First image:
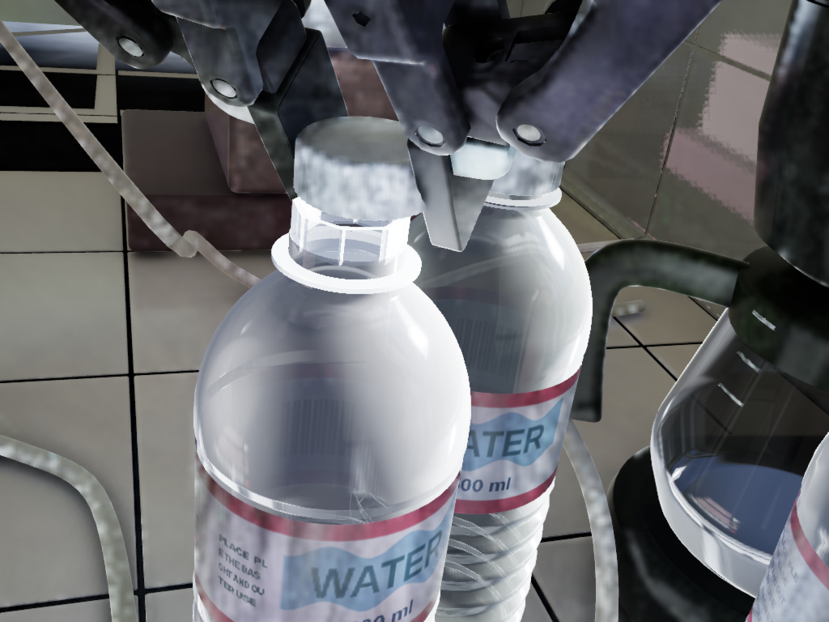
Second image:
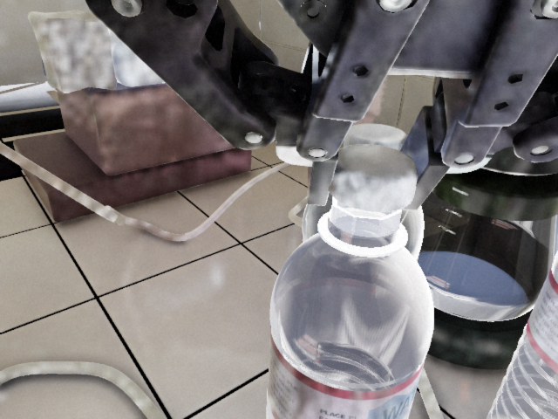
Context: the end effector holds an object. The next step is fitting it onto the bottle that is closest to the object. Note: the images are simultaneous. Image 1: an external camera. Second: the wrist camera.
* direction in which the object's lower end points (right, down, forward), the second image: [-0.04, 0.84, 0.54]
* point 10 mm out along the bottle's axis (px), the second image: (370, 175)
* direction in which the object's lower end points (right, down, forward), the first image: [-0.10, 0.85, 0.51]
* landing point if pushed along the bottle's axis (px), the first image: (364, 204)
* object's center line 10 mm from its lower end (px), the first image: (368, 144)
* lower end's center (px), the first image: (365, 190)
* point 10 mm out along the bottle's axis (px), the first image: (355, 161)

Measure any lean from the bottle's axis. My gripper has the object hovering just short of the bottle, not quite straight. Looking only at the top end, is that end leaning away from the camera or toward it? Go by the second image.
Toward the camera.

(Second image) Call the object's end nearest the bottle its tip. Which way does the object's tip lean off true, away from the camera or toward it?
Away
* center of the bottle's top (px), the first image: (351, 207)
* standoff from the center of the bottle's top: 3 mm

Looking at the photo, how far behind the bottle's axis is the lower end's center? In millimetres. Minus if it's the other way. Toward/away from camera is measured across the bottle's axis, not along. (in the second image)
4

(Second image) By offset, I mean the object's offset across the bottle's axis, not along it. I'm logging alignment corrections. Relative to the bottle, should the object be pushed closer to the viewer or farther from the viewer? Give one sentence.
It should be pushed closer to the viewer.
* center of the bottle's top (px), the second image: (366, 202)
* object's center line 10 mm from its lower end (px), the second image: (374, 163)
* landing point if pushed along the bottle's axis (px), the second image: (368, 197)
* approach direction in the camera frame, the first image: [-0.12, 0.88, 0.46]
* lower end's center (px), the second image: (369, 189)

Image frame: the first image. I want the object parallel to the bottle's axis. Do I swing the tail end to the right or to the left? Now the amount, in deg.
right, 1°
